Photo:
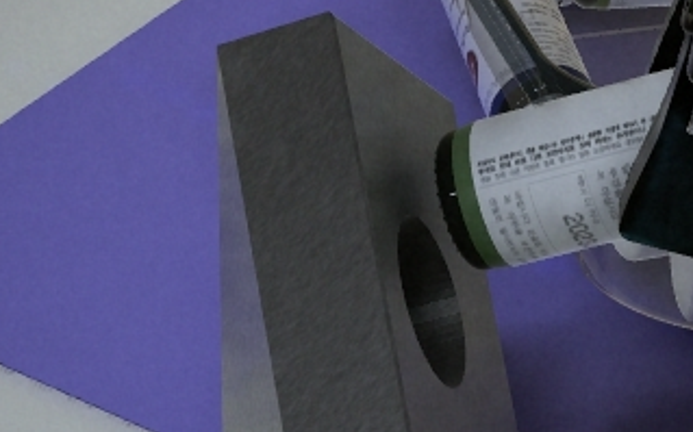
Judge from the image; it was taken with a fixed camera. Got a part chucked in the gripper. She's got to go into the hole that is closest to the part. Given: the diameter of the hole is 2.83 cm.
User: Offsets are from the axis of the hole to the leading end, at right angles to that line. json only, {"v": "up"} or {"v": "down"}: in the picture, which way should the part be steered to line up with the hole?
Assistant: {"v": "down"}
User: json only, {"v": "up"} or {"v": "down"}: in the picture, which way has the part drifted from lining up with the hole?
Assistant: {"v": "up"}
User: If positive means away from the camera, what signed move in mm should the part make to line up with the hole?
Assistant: -10.2 mm
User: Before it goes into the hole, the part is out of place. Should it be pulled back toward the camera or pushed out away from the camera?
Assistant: Pulled back
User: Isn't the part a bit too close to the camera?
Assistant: No
